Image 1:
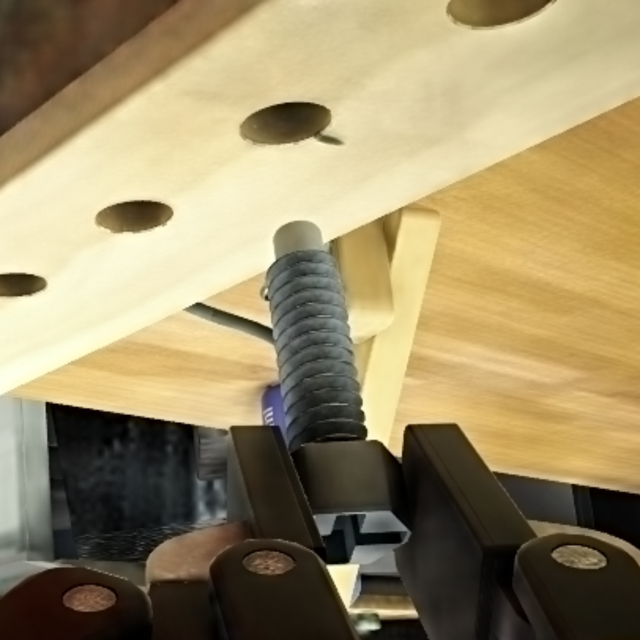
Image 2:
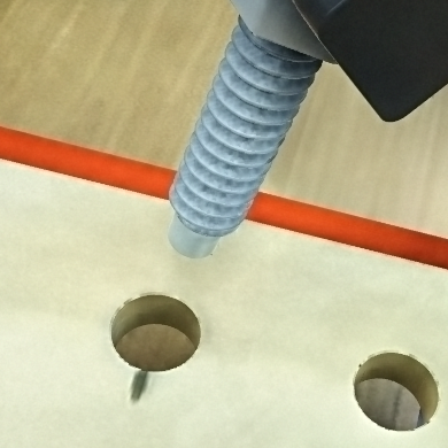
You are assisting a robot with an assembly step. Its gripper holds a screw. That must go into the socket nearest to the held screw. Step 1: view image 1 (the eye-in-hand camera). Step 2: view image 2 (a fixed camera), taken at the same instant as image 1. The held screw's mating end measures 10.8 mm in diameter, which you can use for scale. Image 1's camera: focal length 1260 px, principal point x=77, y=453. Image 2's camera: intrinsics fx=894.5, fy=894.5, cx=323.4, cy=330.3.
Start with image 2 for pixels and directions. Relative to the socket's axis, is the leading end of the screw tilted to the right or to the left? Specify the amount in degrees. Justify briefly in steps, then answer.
Leading end at x=190, y=241
30 mm back along its center line: x=262, y=82
If it were straight, that would be at x=202, y=93
The difference has a component of 60.5 px to the right
At about 8.43 px/mm, that's 60.5 / 8.43 = 7.2 mm
Its tail end leans asin(7.2 / 30) = 14° that way, so its leading end points to the left
So: left, 14°
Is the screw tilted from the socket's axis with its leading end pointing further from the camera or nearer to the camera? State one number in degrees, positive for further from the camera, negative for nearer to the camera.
-8
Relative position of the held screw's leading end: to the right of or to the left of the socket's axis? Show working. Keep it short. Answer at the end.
Leading end at x=190, y=241, socket at x=156, y=331
Gap along the axis ≈ 21.0 mm
Pushed straight in, it lands at x=185, y=314
Its miss has a component of 27.8 px to the right
Scale that way ≈ 6.17 px/mm
Offset = 27.8 / 6.17 = 4.5 mm
So: right
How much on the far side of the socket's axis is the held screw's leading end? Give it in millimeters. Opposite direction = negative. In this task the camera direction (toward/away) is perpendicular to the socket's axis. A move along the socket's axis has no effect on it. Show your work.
Image 2: leading end at x=190, y=241, socket at x=156, y=331
Image 1: leading end at x=296, y=234, socket at x=286, y=125
Let g be the gap along the axis, d the offset away from image 2's camera, and s the offset to the right in image 2
s ≈ 4.5 mm
In image 2 it looks 13.2 mm out along the axis: 0.49 g + 0.87 d - 0.03 s = 13.2
In image 1 it looks 16.2 mm out along the axis: 0.89 g - 0.27 d - 0.37 s = 16.2
Solving: g = 21.1 mm, d = 3.4 mm
So: +3.4
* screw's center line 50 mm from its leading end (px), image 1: x=341, y=531
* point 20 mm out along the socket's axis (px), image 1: x=298, y=241
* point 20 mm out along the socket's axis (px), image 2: x=158, y=263
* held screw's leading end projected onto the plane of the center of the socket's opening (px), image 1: x=283, y=108
